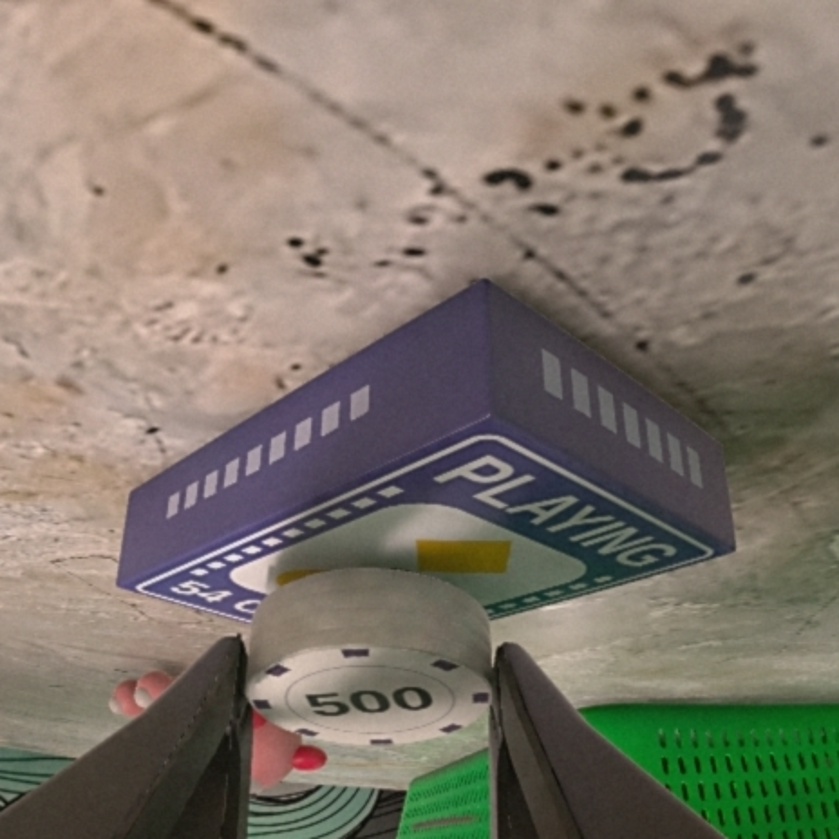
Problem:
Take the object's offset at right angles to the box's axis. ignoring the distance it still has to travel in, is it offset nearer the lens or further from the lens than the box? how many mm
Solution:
further from the lens, 7.3 mm

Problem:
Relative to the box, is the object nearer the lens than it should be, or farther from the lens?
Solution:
Farther

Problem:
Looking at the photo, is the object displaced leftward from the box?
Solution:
Yes

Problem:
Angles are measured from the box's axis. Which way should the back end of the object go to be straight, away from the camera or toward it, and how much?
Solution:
Away from the camera, 13 degrees.

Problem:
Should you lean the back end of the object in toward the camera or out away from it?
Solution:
away

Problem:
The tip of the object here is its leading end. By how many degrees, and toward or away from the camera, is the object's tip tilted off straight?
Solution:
13 degrees, away from the camera.
